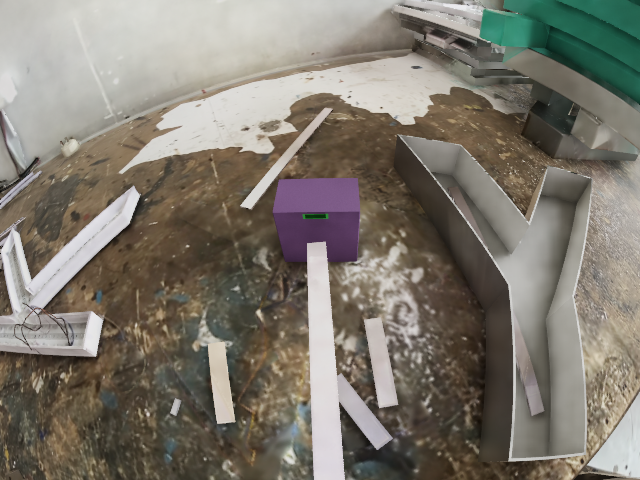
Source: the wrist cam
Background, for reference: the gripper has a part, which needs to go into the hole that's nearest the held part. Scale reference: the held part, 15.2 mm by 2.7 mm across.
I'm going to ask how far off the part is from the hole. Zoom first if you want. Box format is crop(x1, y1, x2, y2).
crop(280, 190, 410, 320)
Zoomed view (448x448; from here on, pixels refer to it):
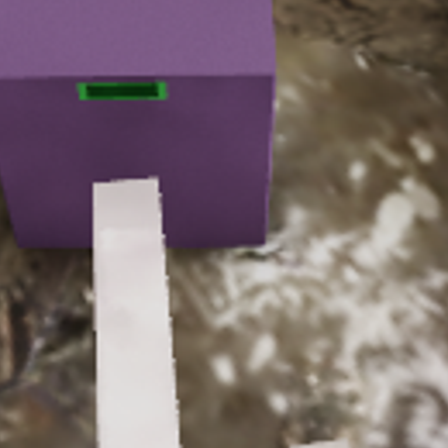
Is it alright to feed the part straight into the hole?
Not yet. Tilt the part's back end 4° left and 9° away from the camera, pivoting on its leading end. Shift the part 2.2 mm left and 8.6 mm toward the camera. Then push it straight in.
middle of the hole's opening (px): (122, 91)
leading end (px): (125, 184)
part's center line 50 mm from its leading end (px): (134, 353)
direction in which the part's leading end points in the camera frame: [-0.04, -0.67, 0.74]
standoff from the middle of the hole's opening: 22.0 mm
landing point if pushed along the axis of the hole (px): (129, 115)
